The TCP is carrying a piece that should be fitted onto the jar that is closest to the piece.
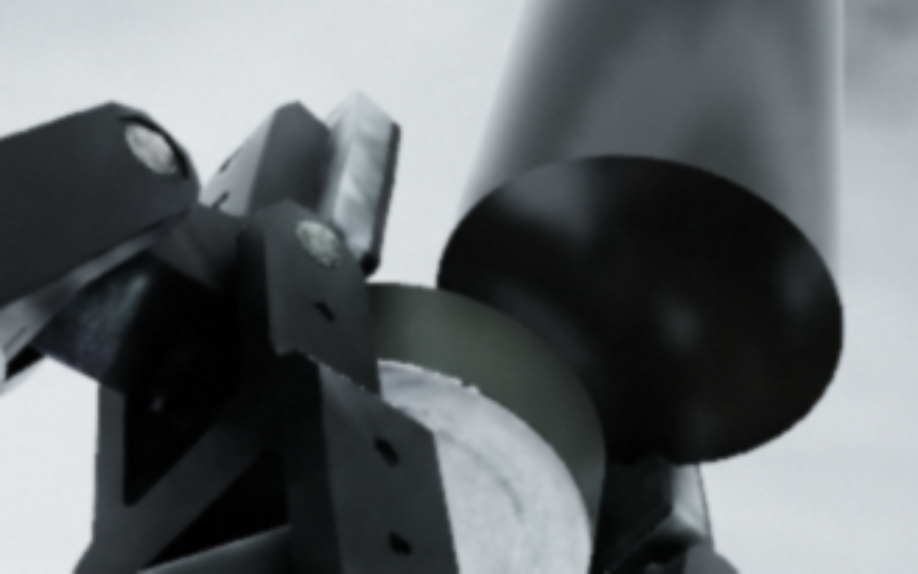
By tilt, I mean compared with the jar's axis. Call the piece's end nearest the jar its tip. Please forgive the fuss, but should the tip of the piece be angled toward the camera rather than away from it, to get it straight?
Yes

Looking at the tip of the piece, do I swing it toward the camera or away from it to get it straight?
Toward

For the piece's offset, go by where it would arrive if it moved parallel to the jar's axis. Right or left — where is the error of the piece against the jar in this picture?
Left

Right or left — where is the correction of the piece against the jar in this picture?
Right

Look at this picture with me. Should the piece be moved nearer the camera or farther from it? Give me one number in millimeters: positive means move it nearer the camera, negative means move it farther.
+20.4 mm

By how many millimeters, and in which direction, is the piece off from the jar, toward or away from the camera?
20.4 mm away from the camera

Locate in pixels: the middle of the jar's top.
[634, 321]

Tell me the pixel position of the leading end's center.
[413, 436]

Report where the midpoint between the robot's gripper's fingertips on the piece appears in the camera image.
[463, 266]

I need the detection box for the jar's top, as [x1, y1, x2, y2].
[436, 158, 841, 466]

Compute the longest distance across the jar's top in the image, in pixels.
411

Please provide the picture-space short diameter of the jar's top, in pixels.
303

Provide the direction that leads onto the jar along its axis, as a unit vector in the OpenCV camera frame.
[0.21, -0.52, 0.83]

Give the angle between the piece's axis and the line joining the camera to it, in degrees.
45

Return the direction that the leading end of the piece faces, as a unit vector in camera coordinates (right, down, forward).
[0.20, -0.48, 0.85]

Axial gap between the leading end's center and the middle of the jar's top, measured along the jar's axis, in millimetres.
3.0 mm

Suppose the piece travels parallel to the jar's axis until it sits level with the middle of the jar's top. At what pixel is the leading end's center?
[419, 415]
